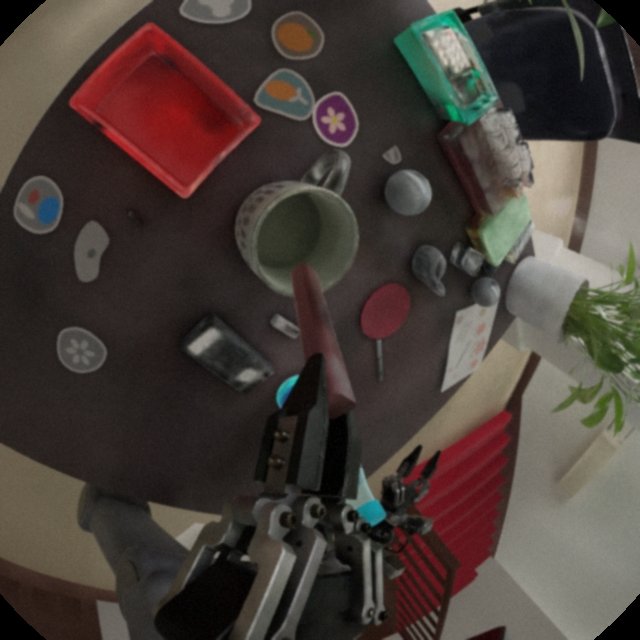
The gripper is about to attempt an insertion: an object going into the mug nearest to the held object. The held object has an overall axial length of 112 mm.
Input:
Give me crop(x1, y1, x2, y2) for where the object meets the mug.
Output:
crop(180, 160, 400, 380)
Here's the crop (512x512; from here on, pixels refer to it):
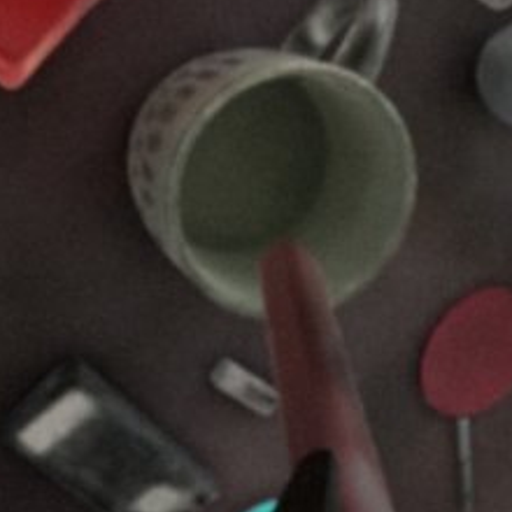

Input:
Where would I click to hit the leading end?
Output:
(288, 266)

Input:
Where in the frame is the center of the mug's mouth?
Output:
(299, 196)

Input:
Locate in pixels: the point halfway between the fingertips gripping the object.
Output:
(345, 469)

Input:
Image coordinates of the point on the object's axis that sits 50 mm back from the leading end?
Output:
(311, 364)

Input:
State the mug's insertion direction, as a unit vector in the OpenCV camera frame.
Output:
[-0.40, -0.46, 0.79]

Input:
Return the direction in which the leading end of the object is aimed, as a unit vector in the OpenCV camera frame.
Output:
[-0.16, -0.61, 0.77]

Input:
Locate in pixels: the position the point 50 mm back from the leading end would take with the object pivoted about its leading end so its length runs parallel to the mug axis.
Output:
(361, 332)

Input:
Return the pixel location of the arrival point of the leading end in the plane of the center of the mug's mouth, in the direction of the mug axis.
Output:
(253, 234)

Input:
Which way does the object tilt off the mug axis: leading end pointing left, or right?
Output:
right

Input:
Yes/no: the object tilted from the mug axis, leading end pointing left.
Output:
no

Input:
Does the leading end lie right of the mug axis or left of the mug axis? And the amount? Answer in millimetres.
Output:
left, 17.4 mm

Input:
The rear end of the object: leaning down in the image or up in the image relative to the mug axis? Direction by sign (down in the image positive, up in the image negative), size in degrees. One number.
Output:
+8

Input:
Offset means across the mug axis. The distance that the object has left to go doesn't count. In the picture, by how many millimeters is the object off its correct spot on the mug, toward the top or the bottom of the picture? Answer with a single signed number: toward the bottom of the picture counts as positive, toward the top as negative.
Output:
+11.8 mm
